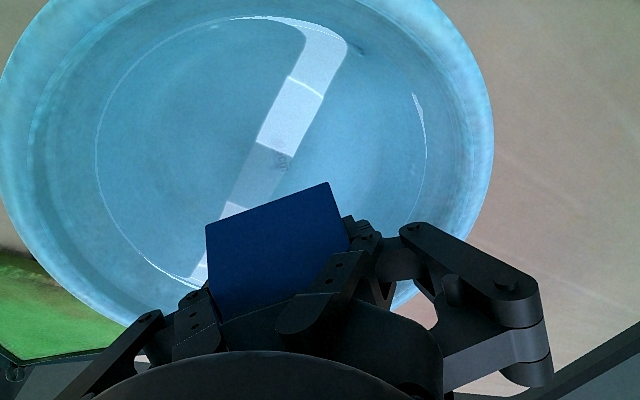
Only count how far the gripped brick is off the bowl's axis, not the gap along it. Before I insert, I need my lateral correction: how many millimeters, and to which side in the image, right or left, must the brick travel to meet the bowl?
2 mm, left
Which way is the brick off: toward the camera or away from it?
Toward the camera, 2 mm.
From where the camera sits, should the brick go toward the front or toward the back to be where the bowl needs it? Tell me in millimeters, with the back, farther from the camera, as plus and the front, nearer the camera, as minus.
+2 mm
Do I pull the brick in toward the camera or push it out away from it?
Push it out away from the camera, 2 mm.
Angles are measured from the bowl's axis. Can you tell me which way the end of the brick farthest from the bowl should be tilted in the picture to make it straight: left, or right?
Left
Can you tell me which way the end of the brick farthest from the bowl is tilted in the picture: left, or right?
Right
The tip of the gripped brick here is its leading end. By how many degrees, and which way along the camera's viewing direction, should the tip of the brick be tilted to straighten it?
23° away from the camera
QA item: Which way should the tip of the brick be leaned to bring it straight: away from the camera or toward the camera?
The tip should be leaned 23° away from the camera.
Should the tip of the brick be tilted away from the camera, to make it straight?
Yes
